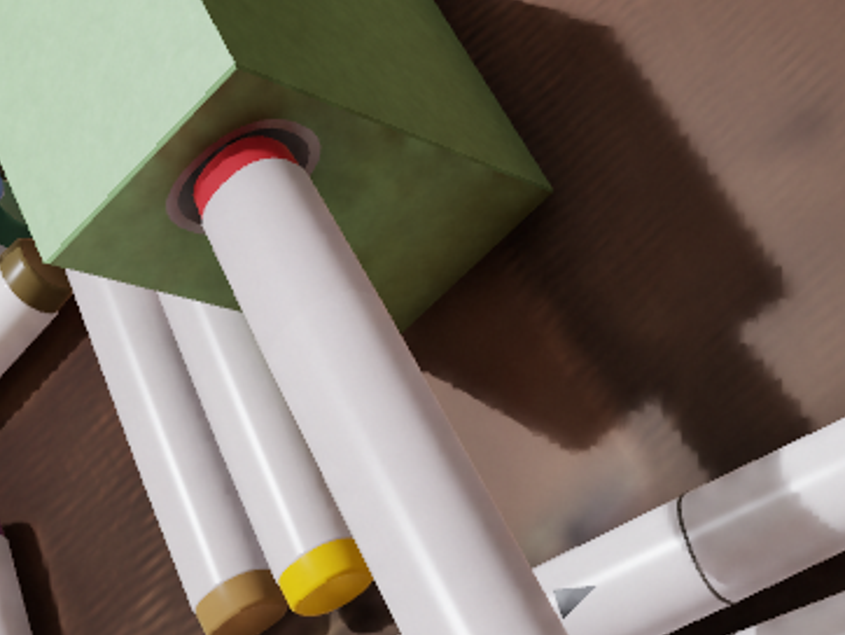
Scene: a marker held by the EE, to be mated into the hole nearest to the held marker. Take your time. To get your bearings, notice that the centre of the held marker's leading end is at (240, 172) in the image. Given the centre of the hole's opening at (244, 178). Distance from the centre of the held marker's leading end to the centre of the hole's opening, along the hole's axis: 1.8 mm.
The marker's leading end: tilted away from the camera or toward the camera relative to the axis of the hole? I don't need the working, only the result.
away
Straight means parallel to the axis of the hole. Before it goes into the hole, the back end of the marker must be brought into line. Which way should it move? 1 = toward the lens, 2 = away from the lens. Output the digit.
2
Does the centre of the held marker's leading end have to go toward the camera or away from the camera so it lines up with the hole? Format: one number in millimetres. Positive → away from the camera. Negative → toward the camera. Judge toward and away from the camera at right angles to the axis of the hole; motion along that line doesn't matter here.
4
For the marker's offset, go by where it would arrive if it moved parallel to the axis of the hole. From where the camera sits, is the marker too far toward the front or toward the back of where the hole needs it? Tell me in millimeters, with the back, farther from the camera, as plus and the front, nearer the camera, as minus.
-4 mm
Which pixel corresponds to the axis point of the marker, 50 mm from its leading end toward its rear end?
(389, 454)
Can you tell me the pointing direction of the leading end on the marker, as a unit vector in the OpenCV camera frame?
[-0.43, -0.68, 0.59]
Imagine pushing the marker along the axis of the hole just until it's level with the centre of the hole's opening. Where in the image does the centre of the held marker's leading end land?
(235, 163)
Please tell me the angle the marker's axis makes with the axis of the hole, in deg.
5°
